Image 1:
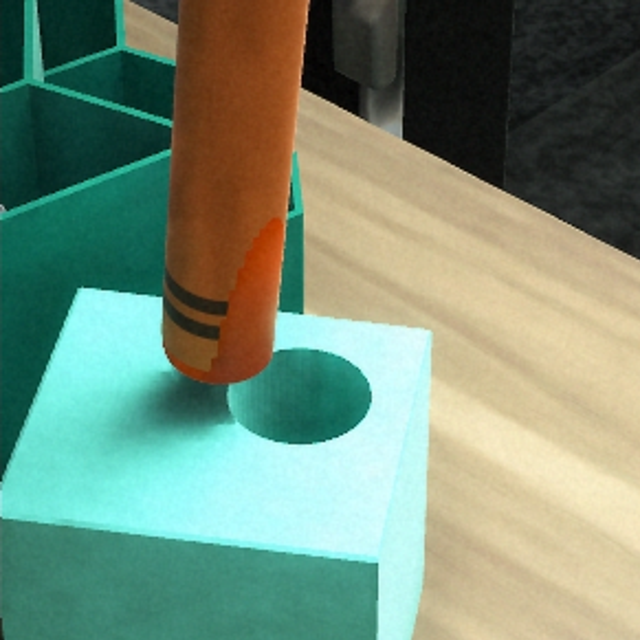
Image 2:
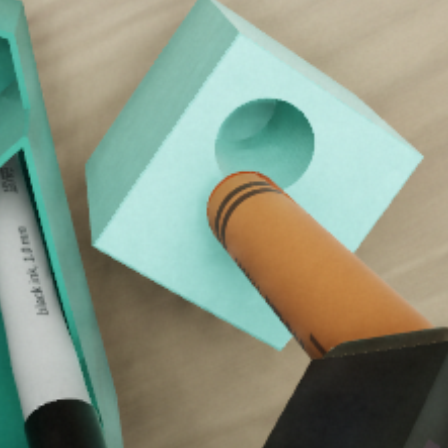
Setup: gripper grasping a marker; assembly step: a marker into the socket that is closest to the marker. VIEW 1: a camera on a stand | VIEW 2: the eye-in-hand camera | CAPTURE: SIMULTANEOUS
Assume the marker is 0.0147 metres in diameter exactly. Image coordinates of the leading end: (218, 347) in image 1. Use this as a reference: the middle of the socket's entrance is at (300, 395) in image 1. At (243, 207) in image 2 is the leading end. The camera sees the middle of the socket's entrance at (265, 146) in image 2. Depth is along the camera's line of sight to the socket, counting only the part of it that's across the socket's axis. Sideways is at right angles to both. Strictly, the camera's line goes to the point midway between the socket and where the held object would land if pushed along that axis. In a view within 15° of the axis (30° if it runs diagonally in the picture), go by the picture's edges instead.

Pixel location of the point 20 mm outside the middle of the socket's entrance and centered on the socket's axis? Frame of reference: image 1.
(298, 280)
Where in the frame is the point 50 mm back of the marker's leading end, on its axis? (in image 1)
(241, 47)
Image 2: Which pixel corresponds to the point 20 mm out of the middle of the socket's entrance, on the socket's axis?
(287, 180)
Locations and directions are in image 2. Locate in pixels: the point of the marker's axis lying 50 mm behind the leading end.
(336, 306)
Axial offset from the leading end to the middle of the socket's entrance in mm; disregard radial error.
7.6 mm
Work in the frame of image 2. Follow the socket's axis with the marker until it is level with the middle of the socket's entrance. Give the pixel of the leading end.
(237, 194)
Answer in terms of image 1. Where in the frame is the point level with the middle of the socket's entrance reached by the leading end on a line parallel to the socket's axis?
(220, 390)
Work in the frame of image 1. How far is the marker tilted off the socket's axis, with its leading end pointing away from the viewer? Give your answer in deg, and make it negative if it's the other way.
4
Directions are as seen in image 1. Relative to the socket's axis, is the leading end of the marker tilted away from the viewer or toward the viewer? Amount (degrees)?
away, 4°
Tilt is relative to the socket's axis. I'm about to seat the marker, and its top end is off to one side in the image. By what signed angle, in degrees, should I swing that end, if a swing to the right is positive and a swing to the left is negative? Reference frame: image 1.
-5°
